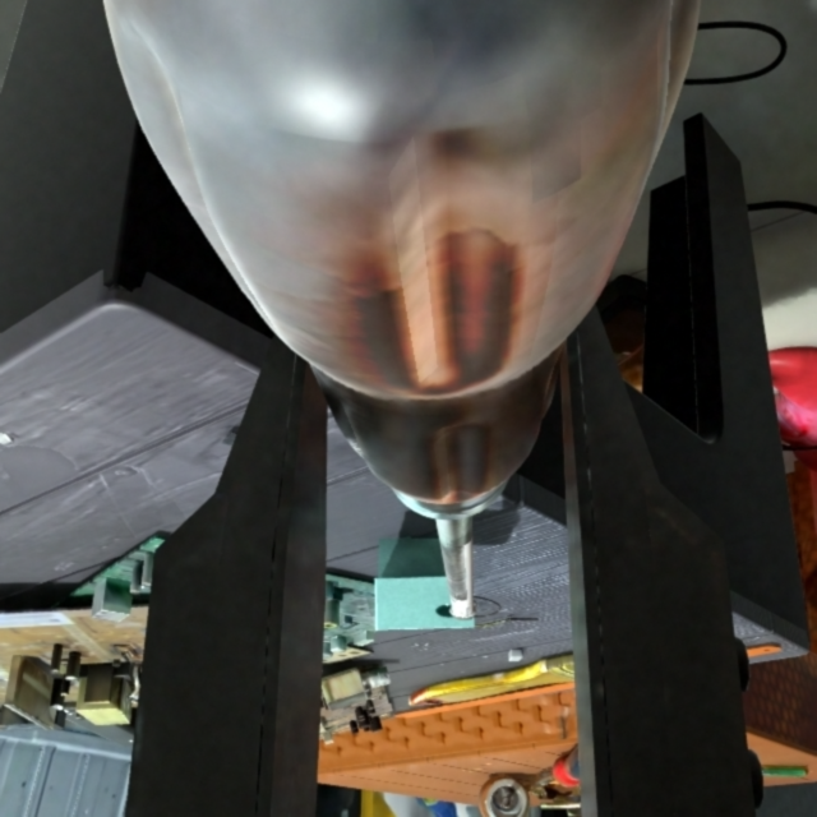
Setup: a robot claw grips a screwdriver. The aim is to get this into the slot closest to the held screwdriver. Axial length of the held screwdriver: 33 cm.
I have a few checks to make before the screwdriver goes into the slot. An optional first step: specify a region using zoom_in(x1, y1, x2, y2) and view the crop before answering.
zoom_in(390, 560, 520, 690)
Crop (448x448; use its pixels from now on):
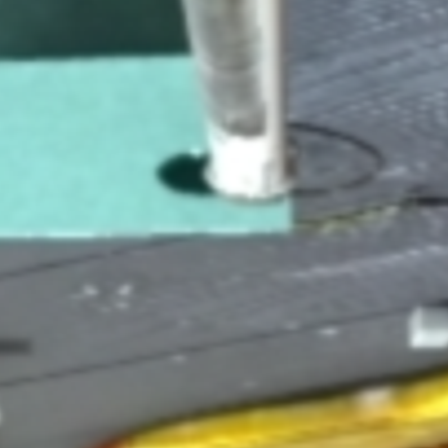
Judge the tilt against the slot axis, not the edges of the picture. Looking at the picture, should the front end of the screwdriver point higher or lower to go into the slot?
higher
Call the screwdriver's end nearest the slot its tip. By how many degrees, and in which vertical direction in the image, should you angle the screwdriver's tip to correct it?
6° up
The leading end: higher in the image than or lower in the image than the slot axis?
Lower
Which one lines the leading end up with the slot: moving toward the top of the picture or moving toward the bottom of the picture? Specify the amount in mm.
2.9 mm up
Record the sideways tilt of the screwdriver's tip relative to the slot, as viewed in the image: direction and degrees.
Right, 3°
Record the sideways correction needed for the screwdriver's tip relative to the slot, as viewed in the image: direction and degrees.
Left, 3°
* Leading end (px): (254, 201)
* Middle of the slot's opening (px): (203, 173)
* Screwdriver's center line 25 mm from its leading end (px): (251, 173)
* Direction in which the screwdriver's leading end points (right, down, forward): [0.06, 0.31, 0.95]
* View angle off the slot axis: 2°
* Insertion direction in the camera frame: [0.01, 0.21, 0.98]
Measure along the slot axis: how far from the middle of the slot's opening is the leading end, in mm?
Can't tell exactly when looking along the axis: about 0 to 22 mm. A side view would settle it.
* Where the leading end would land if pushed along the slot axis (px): (253, 201)
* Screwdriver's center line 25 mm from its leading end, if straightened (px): (267, 200)
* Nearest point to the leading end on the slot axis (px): (204, 173)
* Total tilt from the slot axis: 7°
